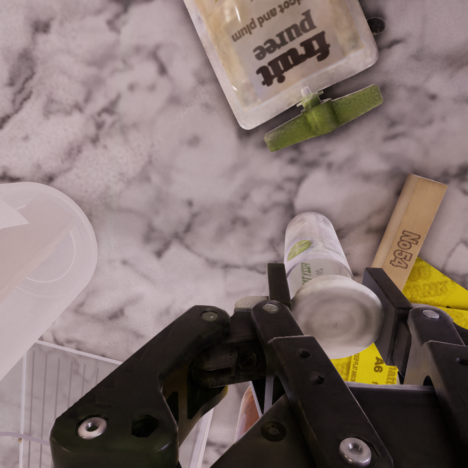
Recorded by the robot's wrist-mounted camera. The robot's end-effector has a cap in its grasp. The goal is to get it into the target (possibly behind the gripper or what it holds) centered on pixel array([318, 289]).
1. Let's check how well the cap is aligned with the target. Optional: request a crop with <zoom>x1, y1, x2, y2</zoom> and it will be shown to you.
<zoom>260, 210, 420, 370</zoom>
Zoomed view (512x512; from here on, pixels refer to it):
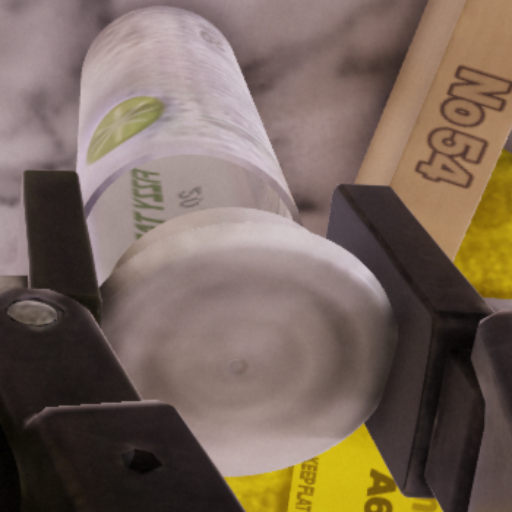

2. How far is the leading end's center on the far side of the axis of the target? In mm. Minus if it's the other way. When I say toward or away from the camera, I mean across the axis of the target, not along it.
-0.6

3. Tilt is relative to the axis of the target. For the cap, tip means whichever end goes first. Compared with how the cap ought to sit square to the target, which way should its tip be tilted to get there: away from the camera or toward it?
Away from the camera

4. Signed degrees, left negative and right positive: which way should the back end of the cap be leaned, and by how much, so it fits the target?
-2.1°

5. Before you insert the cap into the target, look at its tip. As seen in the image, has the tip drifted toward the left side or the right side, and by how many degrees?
The left side, 2.1 degrees
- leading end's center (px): (220, 302)
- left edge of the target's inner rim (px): (80, 271)
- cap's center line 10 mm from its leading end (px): (235, 361)
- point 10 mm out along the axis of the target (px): (193, 289)
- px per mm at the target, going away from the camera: 7.2

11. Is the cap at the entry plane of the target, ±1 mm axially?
no
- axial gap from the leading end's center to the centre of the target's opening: 15.9 mm
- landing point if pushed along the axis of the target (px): (209, 248)
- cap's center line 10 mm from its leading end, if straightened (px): (228, 343)
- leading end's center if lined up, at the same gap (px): (197, 310)
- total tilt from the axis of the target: 14.6°
